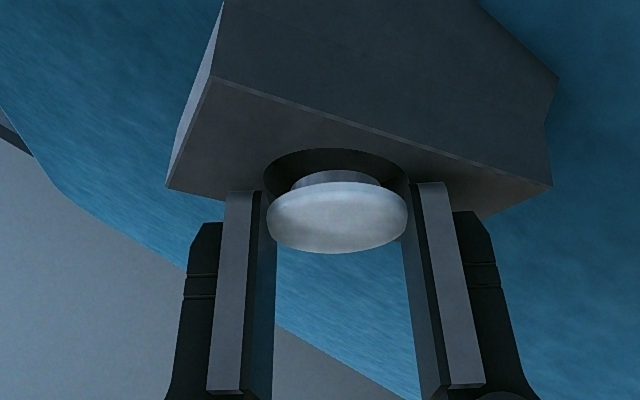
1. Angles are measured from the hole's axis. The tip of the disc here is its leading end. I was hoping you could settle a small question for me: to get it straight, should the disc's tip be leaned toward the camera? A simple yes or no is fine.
Yes

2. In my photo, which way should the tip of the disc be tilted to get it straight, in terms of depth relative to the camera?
Toward the camera

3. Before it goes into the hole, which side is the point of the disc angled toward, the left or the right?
It's angled toward the left.

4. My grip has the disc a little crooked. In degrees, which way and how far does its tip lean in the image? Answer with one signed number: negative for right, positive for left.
5°

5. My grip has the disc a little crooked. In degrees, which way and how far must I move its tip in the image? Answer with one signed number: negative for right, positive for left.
-5°
